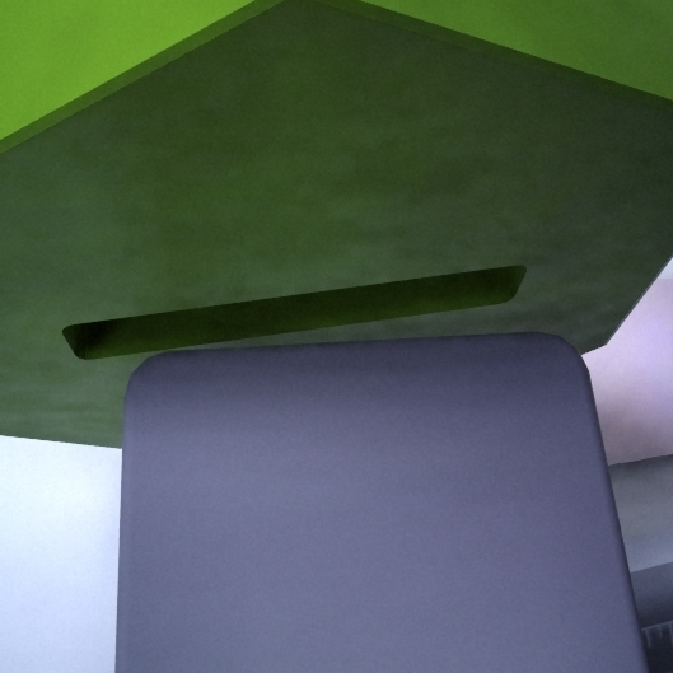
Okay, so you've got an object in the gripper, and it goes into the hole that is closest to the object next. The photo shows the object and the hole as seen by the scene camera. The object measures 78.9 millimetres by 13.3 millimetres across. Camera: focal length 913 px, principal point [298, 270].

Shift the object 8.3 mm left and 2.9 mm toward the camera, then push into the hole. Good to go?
No. Tilt the object's back end 5° right, pivoting on its leading end. Then make that move, and slide it straight in.
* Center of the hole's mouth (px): [298, 313]
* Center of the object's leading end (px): [352, 350]
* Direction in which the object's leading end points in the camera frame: [-0.05, -0.90, 0.44]
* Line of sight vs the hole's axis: 66°
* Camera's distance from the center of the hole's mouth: 16.3 cm
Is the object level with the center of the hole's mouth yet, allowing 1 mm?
No
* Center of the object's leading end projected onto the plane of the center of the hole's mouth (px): [345, 312]
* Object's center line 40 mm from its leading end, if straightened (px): [395, 583]
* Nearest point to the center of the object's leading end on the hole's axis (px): [304, 351]
